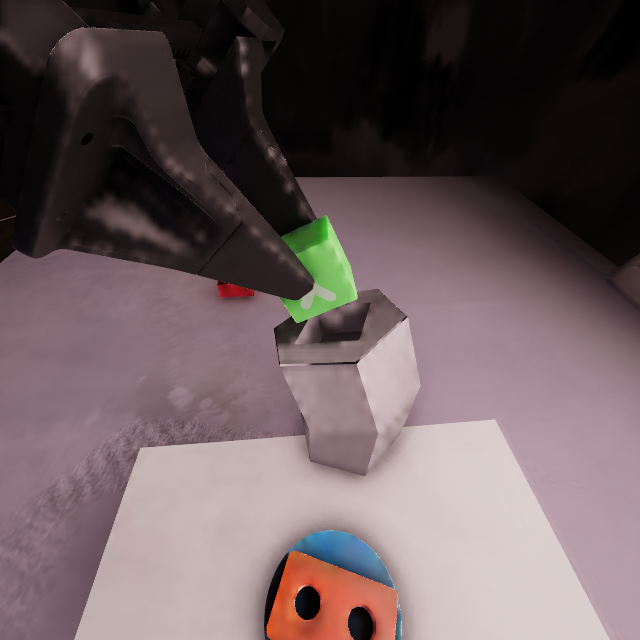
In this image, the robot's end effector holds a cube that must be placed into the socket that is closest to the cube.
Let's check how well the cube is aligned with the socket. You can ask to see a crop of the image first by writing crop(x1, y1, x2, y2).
crop(250, 150, 430, 330)
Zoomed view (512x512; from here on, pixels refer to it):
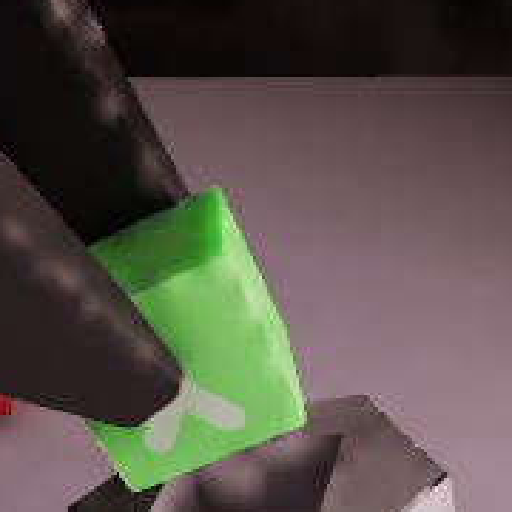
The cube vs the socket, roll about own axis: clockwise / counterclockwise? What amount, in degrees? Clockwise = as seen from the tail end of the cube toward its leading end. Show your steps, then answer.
Across its leading end, its midline runs from (136, 444) to (297, 376)
Matched to the socket, that would run from (140, 429) to (297, 390)
So it's rolled about 16° counterclockwise
=> counterclockwise, 16 degrees
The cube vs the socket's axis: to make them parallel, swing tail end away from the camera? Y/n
yes
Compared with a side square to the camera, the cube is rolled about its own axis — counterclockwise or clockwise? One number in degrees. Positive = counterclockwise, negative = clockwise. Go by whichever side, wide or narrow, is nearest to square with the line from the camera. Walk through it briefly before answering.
Across its leading end, its midline runs from (136, 444) to (297, 376)
Square to the camera, that would run from (137, 454) to (293, 367)
So it's rolled about 13° clockwise
=> -13
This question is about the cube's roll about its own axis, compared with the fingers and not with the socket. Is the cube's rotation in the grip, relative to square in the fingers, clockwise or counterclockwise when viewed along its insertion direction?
Counterclockwise
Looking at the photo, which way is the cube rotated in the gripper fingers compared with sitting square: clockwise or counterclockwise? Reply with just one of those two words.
counterclockwise
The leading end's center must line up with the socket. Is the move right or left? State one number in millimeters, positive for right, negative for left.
-0.3
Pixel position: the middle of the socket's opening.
(239, 490)
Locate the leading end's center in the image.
(215, 410)
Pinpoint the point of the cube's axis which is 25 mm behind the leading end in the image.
(137, 270)
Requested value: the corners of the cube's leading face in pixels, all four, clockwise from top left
(139, 399), (288, 334), (308, 425), (132, 496)
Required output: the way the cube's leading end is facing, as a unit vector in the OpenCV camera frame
[0.43, 0.72, 0.54]
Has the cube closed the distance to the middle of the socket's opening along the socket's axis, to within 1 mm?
no
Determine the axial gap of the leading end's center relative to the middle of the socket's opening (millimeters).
14.9 mm
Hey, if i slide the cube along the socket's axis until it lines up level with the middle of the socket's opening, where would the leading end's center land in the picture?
(241, 491)
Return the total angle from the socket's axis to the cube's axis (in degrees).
11 degrees
